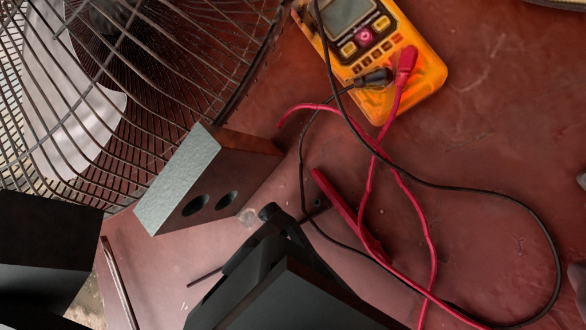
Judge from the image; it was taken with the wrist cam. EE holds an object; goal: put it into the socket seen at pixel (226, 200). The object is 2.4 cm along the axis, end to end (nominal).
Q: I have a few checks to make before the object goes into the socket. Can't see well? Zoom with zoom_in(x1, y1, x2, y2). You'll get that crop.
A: zoom_in(170, 130, 310, 270)
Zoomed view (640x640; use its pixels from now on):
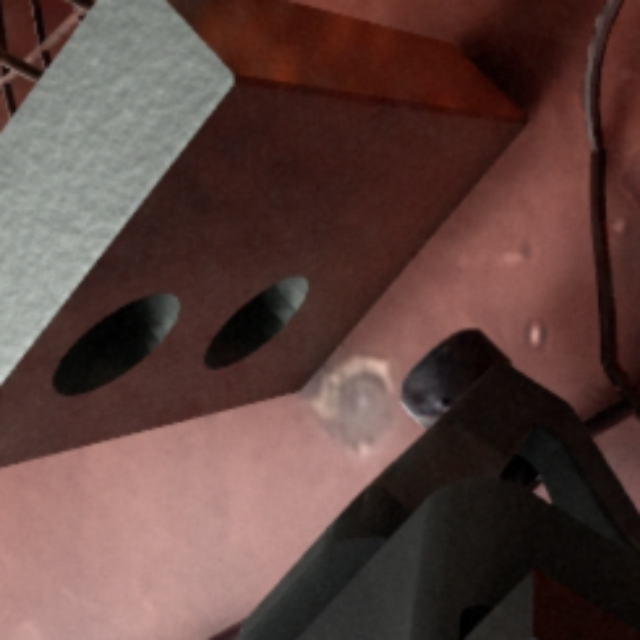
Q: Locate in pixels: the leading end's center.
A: (434,359)
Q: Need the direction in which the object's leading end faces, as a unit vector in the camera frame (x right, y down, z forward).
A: [-0.68, -0.68, 0.28]
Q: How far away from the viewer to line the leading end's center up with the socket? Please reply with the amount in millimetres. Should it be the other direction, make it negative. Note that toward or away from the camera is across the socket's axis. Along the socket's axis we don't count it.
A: -10.3
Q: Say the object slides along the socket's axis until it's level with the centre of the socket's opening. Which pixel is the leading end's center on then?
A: (353,269)
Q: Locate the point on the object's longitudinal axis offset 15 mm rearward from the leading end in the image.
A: (499,432)
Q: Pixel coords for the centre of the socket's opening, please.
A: (256,323)
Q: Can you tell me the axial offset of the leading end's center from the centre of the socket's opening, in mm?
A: 19.6 mm
